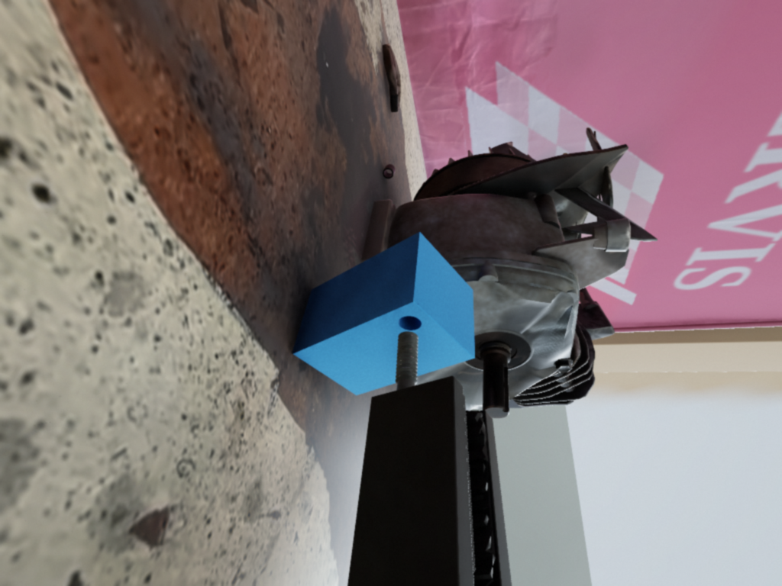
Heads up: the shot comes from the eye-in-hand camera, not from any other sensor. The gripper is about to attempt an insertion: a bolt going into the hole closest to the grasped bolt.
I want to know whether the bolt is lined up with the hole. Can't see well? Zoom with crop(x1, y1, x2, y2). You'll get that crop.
crop(360, 260, 520, 420)
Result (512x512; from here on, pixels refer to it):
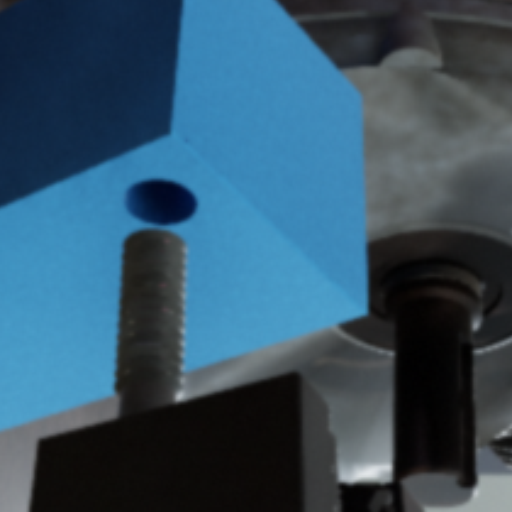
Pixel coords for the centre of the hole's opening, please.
[160, 202]
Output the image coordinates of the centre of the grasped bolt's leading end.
[154, 248]
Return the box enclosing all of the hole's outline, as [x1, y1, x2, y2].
[123, 179, 197, 225]
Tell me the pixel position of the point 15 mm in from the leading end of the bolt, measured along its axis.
[150, 356]
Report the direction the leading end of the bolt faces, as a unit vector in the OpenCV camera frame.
[0.06, -0.74, 0.67]
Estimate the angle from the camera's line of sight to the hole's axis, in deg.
52°
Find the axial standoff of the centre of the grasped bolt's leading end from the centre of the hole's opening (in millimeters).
13.6 mm
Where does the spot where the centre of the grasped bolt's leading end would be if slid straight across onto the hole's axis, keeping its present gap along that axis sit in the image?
[151, 289]
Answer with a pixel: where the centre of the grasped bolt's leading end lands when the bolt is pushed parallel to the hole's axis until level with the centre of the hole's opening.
[163, 160]
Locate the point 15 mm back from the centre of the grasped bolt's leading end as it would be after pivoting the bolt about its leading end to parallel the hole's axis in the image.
[144, 356]
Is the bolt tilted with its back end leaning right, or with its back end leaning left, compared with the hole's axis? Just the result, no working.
right
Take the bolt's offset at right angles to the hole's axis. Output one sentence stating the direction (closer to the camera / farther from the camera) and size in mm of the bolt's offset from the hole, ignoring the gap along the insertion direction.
The bolt is 8.7 mm closer to the camera.
